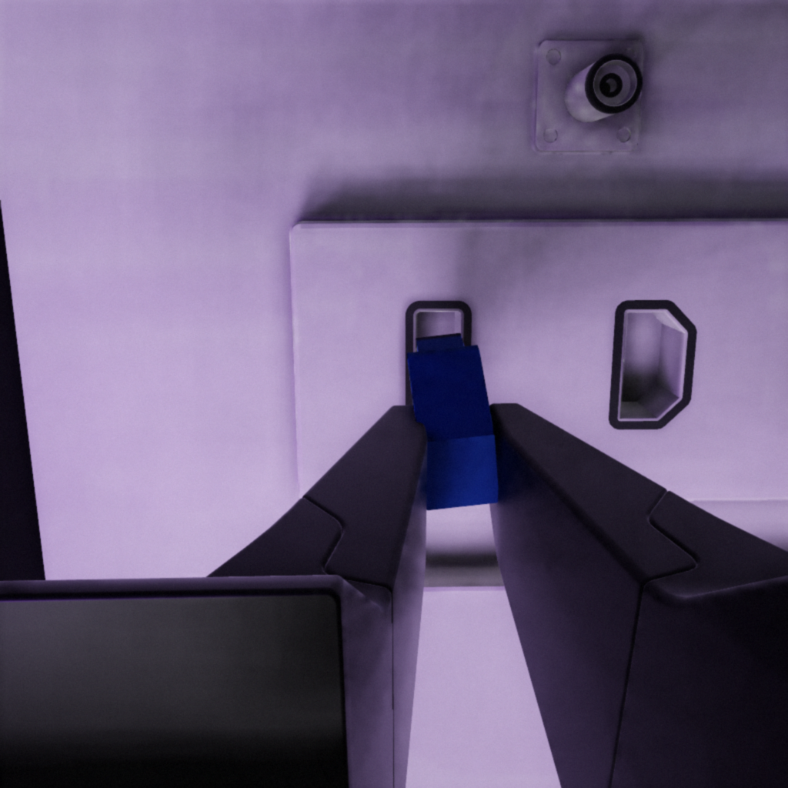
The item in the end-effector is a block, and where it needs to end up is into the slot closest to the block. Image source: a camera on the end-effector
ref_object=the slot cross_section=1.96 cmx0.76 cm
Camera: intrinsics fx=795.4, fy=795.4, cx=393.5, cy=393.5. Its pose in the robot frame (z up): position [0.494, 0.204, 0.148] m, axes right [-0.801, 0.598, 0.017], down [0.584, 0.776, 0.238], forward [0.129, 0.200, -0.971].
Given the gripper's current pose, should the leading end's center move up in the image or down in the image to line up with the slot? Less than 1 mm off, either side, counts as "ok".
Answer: ok
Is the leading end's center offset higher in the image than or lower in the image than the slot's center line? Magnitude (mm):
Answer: 0.4 mm lower
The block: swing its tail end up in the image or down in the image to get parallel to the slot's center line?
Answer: up
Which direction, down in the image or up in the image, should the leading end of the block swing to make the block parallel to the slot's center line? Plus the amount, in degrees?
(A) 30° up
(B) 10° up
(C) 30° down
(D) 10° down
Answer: D
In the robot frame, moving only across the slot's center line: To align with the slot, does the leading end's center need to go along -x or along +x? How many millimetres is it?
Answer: 0.4 mm -x
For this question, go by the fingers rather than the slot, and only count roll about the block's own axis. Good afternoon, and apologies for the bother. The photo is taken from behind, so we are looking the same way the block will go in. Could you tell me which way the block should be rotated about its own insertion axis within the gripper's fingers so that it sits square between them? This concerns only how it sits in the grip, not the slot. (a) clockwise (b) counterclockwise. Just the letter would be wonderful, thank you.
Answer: a
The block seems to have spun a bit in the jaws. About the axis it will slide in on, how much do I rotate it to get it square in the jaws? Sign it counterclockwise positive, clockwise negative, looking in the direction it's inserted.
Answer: -6°
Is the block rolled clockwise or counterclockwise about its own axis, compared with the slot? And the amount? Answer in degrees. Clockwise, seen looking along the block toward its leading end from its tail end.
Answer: 7° counterclockwise
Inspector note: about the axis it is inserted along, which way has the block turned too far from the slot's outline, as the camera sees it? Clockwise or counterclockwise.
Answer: counterclockwise
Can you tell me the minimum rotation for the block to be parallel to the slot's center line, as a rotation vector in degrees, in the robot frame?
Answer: [8, -6, 0]
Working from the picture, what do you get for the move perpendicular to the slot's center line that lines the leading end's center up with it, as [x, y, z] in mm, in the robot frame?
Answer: [-0.4, -0.2, 0.0]
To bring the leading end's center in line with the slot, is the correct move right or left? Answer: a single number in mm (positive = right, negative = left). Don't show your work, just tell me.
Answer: 0.3
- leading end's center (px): [443, 391]
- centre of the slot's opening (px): [438, 368]
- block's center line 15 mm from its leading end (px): [452, 435]
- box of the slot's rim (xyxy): [415, 311, 461, 423]
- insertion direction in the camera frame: [-0.02, -0.24, 0.97]
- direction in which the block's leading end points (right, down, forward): [-0.02, -0.40, 0.92]
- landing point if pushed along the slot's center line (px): [436, 370]
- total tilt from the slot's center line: 10°
